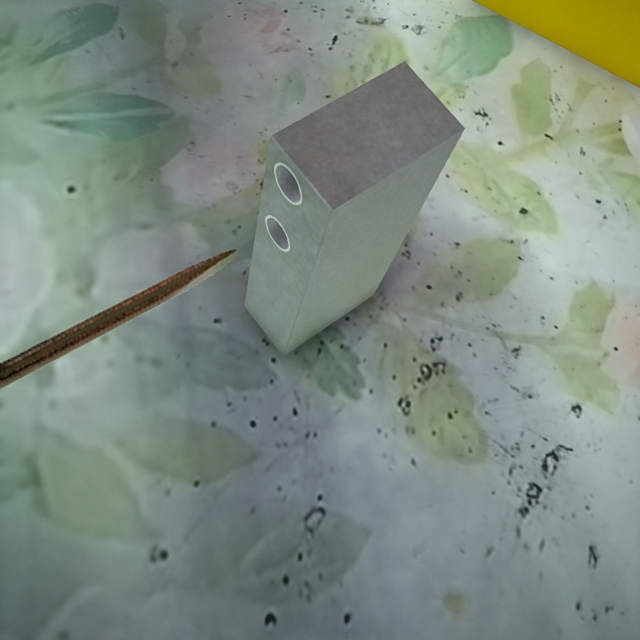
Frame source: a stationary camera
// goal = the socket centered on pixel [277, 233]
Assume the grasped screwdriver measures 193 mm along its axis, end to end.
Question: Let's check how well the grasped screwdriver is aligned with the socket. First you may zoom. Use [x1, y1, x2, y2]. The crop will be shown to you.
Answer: [70, 90, 340, 360]
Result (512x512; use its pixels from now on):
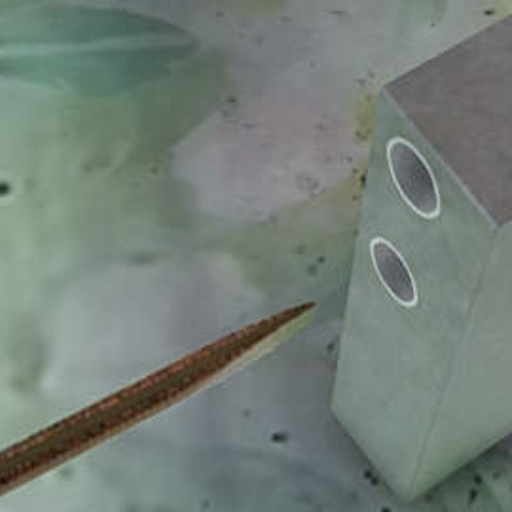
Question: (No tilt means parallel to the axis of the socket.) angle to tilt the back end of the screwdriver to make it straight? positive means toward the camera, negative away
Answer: -3°
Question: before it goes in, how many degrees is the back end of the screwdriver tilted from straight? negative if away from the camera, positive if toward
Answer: +3°
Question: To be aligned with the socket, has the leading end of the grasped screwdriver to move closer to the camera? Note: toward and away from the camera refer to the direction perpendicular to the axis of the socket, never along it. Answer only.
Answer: No
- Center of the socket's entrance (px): (393, 272)
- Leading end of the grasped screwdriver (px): (312, 311)
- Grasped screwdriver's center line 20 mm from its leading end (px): (184, 378)
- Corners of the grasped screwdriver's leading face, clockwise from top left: (311, 298), (316, 305), (312, 323), (308, 317)
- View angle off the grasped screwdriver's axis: 71°
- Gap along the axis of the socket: 16.4 mm
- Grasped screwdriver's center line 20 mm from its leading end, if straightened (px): (187, 387)
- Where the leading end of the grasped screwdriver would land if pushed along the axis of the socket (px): (408, 252)
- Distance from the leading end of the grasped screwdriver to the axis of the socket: 9.2 mm
